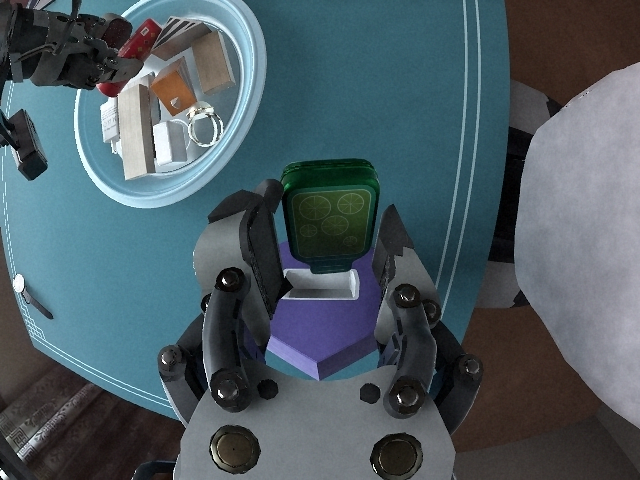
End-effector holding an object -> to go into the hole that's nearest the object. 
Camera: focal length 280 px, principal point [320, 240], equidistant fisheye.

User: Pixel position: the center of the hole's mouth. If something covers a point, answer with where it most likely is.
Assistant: [319, 283]

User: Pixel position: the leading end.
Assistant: [329, 263]

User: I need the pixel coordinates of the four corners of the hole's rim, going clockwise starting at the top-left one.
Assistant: [285, 270], [354, 270], [356, 298], [282, 297]

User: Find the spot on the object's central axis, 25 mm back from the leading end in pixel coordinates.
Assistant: [329, 233]

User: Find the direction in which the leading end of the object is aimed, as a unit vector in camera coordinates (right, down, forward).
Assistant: [0.03, 0.66, 0.75]

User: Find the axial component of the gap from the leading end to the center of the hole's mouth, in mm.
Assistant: 22

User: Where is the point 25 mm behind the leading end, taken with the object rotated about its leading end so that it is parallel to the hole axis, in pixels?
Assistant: [329, 233]

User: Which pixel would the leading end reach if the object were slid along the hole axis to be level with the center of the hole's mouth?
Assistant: [329, 283]

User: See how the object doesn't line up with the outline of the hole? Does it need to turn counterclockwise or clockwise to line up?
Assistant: clockwise

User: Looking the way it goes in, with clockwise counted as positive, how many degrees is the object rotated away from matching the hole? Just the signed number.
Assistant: -6.0

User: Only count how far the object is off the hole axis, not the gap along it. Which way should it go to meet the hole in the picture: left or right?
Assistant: Left

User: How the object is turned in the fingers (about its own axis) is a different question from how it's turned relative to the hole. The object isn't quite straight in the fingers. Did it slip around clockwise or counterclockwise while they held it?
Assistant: It slipped around counterclockwise, 6.9 degrees.

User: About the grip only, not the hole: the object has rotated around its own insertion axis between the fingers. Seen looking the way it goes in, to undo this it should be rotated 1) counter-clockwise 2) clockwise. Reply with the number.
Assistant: 2
